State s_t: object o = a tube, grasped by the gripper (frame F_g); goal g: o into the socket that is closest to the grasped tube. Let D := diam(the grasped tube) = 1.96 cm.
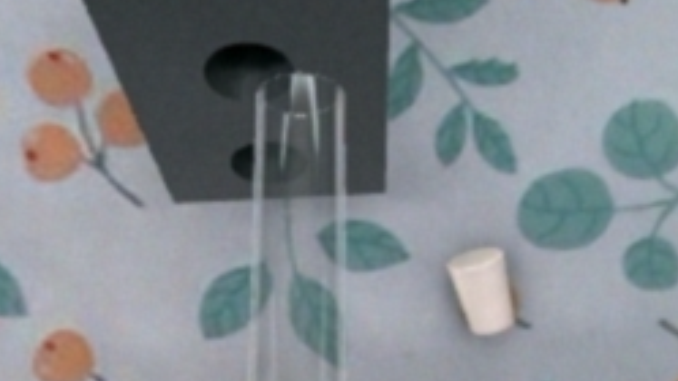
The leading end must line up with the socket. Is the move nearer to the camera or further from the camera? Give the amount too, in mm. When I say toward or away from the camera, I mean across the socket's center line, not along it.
nearer, 1.3 mm

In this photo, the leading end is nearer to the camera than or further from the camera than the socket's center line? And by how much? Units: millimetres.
further, 1.3 mm

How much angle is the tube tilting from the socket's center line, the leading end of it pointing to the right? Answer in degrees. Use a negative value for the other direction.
0.4

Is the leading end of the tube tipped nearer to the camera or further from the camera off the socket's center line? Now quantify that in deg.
nearer, 9.5 degrees

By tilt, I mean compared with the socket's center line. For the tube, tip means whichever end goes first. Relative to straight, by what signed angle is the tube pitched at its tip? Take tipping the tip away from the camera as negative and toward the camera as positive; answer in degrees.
+9.5°

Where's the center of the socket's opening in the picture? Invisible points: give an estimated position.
(249, 74)

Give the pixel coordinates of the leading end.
(300, 94)

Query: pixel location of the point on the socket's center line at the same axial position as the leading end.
(248, 89)

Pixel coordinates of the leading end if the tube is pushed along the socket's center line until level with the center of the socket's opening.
(300, 78)

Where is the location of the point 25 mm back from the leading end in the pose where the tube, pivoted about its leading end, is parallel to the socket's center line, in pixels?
(300, 188)

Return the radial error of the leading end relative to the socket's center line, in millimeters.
11.7 mm

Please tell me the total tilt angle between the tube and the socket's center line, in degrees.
9.5 degrees
